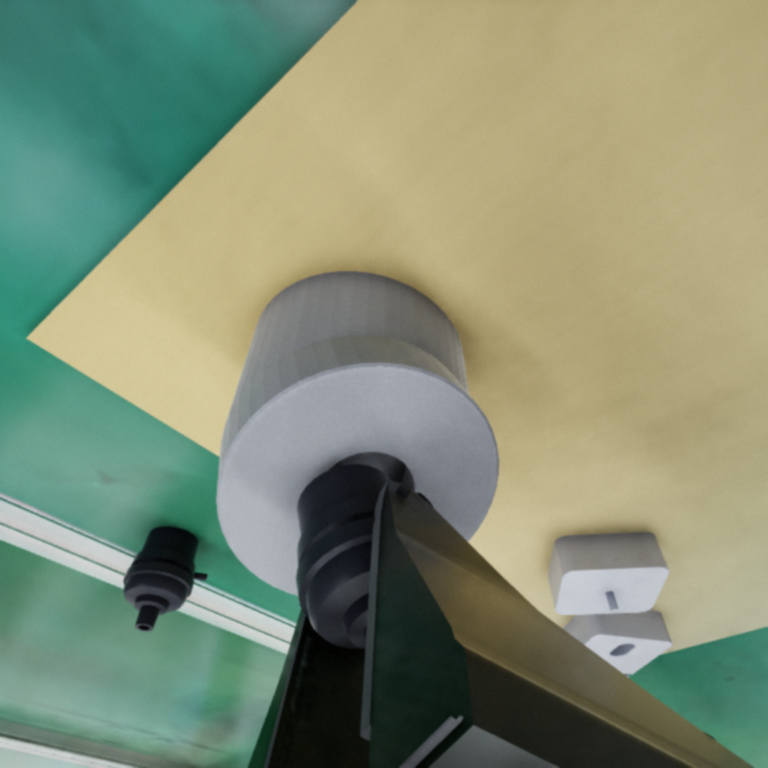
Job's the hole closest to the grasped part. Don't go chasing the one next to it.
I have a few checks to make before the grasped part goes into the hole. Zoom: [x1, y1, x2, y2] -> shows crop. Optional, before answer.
[180, 380, 430, 630]
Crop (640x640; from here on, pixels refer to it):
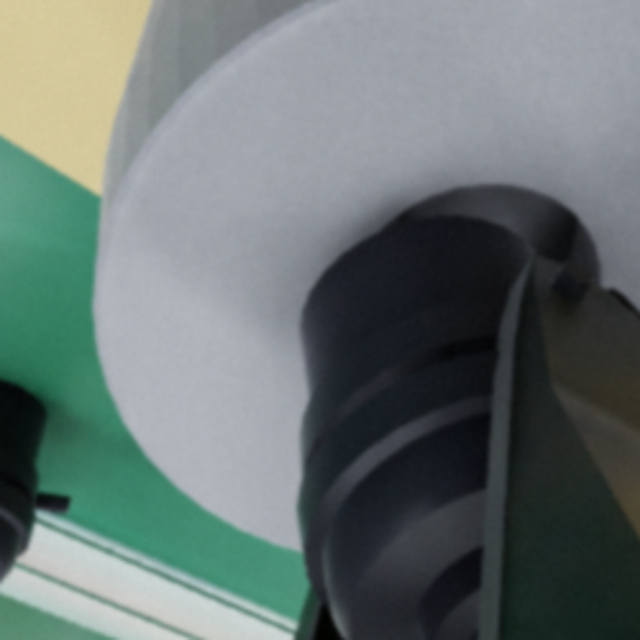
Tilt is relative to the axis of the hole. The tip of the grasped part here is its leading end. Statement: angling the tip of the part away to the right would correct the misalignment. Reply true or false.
true
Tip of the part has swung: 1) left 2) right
1
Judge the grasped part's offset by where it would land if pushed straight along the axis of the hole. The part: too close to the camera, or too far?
Too close
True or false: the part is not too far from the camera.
True
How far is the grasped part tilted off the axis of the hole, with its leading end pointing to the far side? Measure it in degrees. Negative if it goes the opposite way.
-7
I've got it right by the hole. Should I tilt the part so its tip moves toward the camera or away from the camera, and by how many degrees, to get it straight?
Tip away from the camera, 7°
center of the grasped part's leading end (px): (425, 313)
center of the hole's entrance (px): (475, 295)
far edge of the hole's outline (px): (502, 391)
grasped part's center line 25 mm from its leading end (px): (480, 492)
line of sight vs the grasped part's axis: 46 deg
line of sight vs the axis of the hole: 38 deg
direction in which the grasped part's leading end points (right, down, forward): [-0.27, -0.52, 0.81]
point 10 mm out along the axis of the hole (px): (492, 349)
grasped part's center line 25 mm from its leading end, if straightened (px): (466, 472)
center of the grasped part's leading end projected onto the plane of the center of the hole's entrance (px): (420, 295)
